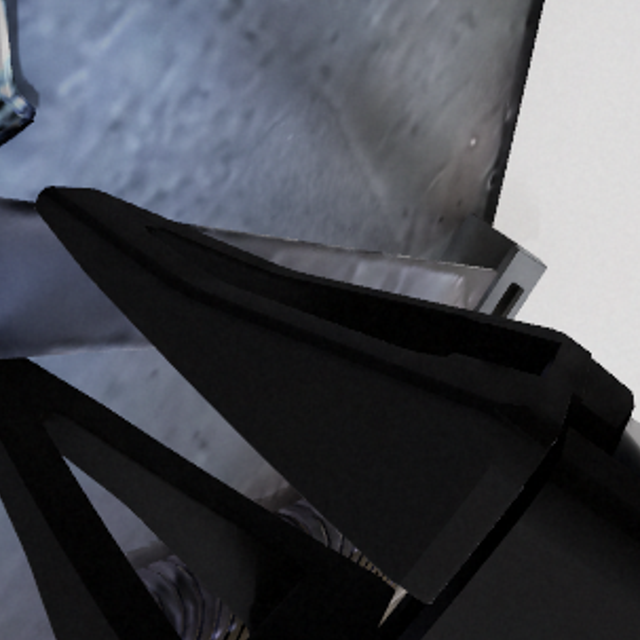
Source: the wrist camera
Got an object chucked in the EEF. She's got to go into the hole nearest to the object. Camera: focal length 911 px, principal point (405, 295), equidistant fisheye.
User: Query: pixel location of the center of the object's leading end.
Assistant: (478, 297)

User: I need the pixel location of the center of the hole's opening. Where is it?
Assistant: (497, 316)

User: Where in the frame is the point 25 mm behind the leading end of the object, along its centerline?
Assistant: (462, 297)

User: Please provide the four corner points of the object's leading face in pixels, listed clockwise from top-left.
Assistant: (494, 270), (498, 272), (463, 324), (459, 322)

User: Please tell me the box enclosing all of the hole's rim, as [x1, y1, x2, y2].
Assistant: [470, 281, 525, 351]

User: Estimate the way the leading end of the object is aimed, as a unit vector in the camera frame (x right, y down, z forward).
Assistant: [0.33, 0.01, 0.94]

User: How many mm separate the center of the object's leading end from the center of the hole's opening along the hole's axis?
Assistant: Hard to tell from nearly end-on: probably 0 to 17 mm. A side view would settle it.

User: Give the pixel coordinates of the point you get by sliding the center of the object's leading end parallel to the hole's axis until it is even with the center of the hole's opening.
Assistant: (478, 295)

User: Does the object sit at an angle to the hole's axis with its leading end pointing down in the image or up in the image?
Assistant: down

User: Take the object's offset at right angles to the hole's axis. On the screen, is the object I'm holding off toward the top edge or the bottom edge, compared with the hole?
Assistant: top

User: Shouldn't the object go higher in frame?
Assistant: No

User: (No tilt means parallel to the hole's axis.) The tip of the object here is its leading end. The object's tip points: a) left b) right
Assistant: b

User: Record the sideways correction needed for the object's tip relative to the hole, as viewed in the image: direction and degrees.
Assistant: Left, 17°
